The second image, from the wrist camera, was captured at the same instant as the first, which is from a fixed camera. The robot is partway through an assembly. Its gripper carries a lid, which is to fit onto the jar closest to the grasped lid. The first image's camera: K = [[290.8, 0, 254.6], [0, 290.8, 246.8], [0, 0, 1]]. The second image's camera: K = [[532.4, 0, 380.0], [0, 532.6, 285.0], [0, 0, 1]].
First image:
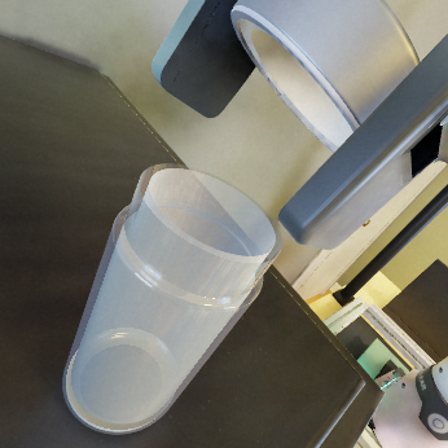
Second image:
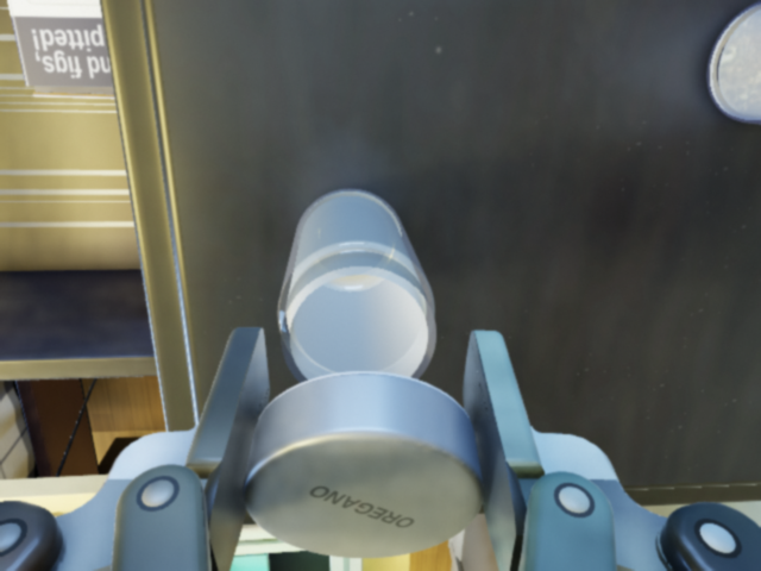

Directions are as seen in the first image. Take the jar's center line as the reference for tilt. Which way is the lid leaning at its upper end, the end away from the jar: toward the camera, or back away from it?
Back away from it
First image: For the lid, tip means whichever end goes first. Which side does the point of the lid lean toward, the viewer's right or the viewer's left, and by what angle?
The viewer's left, 14°
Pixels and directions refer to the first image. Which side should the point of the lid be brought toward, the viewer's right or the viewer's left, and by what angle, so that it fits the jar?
The viewer's right, 14°
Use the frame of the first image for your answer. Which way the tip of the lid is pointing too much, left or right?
It points too much to the left.
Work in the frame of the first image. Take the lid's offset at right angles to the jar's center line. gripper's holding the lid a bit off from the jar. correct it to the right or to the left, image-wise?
to the left
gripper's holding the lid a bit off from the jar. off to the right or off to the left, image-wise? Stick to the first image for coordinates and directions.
to the right
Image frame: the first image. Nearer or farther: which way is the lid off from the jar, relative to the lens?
Farther
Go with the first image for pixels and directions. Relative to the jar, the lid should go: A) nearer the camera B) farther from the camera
A
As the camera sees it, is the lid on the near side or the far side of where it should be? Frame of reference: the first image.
the far side
